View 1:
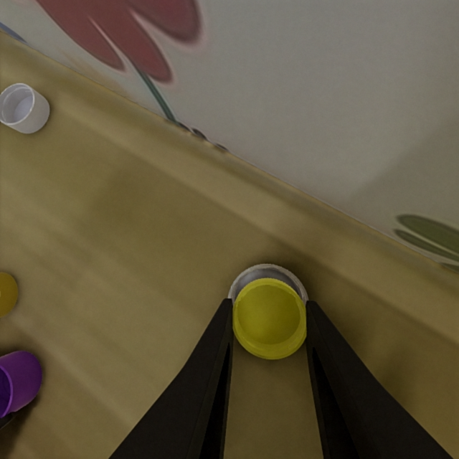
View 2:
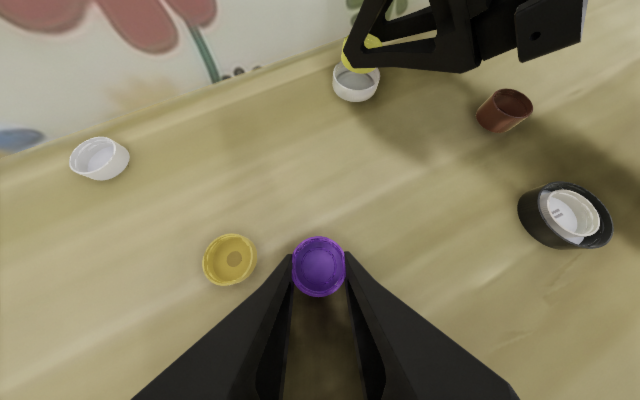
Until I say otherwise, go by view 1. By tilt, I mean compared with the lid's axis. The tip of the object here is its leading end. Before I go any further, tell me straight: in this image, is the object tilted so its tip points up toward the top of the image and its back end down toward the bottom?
Yes
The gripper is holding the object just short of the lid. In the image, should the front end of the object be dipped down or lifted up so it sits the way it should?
down
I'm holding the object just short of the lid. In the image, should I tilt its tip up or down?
Down
